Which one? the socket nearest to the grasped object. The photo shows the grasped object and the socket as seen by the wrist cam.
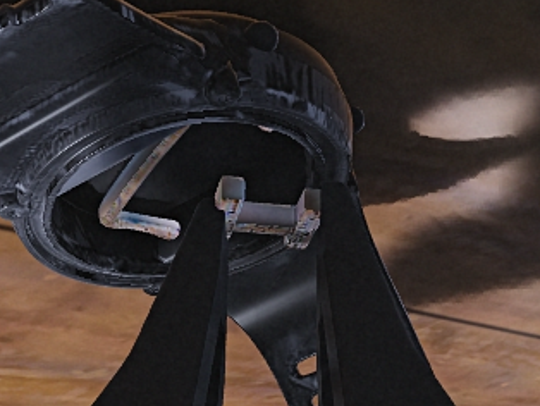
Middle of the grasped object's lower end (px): (266, 202)
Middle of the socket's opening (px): (187, 204)
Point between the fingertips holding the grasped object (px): (273, 216)
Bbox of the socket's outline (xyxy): [51, 122, 317, 273]
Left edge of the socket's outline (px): (54, 235)
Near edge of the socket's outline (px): (165, 128)
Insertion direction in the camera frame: [-0.22, -0.80, 0.55]
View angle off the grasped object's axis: 64°
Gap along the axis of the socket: 3.1 mm
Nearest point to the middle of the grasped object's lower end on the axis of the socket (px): (191, 223)
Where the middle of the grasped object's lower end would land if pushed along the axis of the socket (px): (261, 182)
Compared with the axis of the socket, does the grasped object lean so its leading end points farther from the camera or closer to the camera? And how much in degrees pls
Closer, 4°
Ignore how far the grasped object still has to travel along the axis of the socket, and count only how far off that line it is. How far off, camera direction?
0.9 mm too close to the camera.
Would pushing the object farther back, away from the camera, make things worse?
No
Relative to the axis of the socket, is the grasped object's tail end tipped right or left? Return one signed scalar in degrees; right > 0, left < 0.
-13
